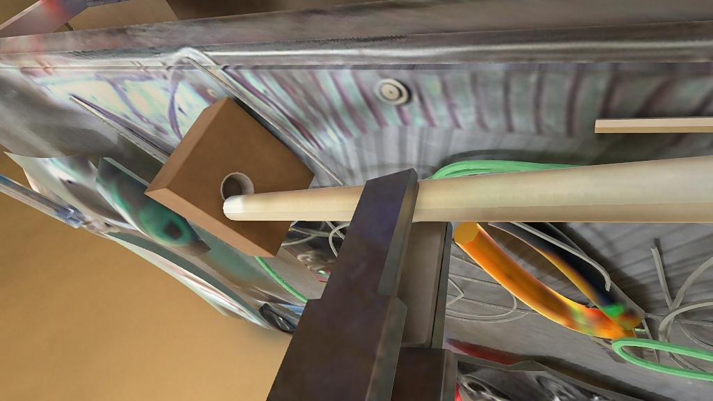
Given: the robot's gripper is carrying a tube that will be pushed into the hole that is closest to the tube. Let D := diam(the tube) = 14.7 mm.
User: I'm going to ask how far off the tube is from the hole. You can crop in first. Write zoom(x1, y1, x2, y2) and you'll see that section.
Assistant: zoom(190, 140, 310, 260)
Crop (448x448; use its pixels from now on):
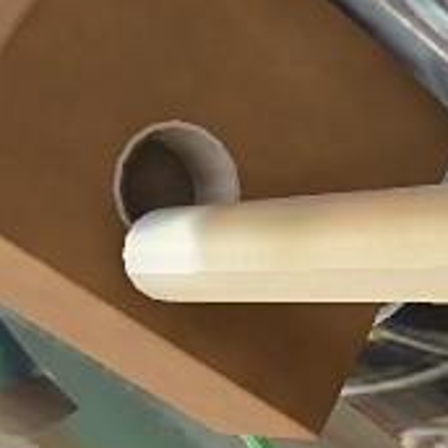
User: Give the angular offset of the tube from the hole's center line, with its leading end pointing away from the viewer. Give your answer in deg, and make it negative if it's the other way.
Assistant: -0.6
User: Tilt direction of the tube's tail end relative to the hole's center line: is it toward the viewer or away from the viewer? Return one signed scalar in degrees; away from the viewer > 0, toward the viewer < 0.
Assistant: 0.6
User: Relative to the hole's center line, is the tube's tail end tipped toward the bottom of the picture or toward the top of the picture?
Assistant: down
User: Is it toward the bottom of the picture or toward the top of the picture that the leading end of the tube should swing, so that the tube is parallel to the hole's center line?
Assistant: down
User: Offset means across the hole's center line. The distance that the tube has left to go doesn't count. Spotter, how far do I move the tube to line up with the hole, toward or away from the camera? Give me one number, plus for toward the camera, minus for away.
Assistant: -5.4 mm
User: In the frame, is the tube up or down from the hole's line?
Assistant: It's down from the line in the frame.
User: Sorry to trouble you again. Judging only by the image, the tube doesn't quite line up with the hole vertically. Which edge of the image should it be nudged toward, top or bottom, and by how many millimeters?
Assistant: Top, 10.2 mm
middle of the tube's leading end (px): (165, 254)
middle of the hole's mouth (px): (179, 189)
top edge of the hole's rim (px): (169, 126)
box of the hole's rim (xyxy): [120, 127, 234, 250]
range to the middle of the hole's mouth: 23.8 cm
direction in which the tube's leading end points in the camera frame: [-0.74, 0.03, 0.67]
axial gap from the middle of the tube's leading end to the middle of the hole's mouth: 2.2 mm
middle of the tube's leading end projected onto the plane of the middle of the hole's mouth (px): (158, 255)
